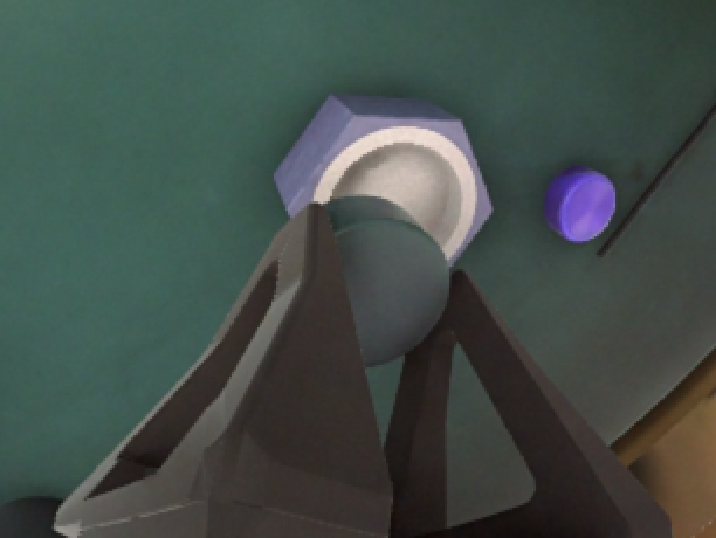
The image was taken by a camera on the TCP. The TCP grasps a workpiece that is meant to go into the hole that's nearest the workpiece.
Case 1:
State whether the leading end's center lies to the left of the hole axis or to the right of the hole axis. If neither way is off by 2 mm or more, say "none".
Left

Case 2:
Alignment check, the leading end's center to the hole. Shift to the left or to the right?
Right

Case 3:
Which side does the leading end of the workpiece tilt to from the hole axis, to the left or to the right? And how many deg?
1° left

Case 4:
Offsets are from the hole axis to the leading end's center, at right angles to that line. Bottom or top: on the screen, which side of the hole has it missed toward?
bottom

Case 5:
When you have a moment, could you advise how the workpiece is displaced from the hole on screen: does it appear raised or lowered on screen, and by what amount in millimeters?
Lowered, 4.6 mm
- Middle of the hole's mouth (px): [397, 211]
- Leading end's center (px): [351, 269]
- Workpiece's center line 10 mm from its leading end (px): [363, 289]
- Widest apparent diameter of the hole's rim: 143 px
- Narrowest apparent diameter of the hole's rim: 122 px
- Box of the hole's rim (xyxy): [327, 143, 462, 274]
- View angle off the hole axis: 30°
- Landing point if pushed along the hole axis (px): [331, 232]
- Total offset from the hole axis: 19.0 mm
